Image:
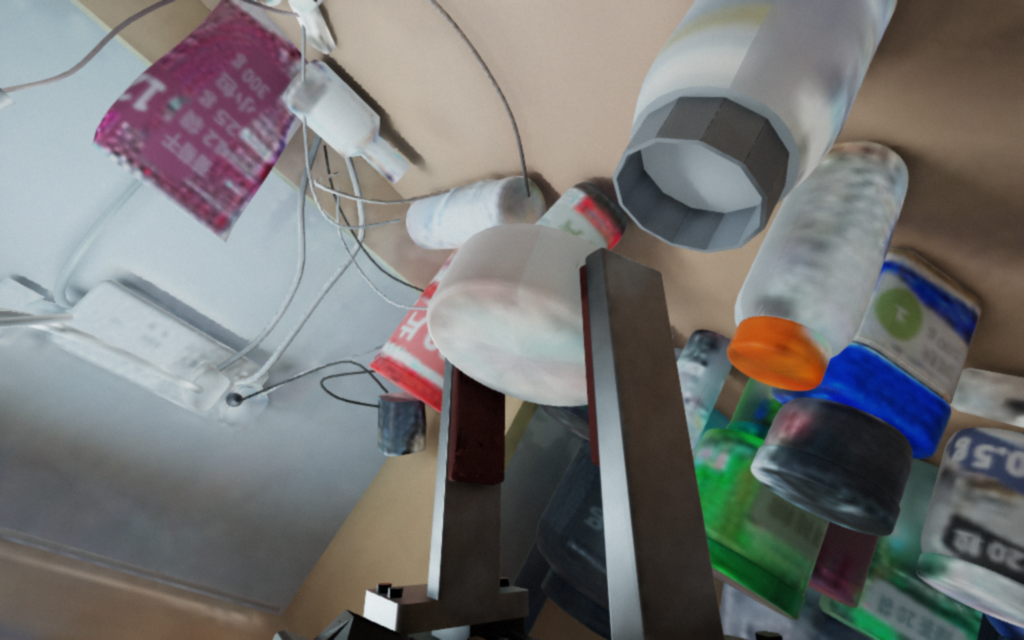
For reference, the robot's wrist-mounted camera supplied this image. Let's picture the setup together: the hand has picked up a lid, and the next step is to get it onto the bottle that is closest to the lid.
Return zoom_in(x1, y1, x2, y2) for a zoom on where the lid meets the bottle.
zoom_in(390, 0, 880, 490)
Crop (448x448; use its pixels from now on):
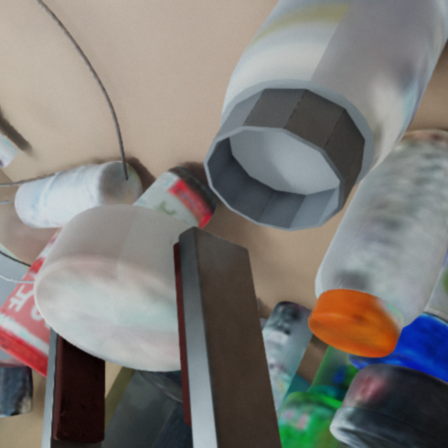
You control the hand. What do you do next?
Swing the lid's back end 11 deg left and 17 deg away from the camera, pivoting on its leading end. Shift the lid 20.5 mm right and 1.8 mm towards the camera. Then guide it straight on.
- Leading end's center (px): [139, 270]
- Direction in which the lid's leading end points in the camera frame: [0.30, -0.77, 0.56]
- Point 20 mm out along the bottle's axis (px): [241, 232]
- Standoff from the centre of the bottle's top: 47.1 mm
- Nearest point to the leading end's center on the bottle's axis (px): [201, 304]
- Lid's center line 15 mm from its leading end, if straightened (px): [113, 311]
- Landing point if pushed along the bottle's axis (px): [210, 157]
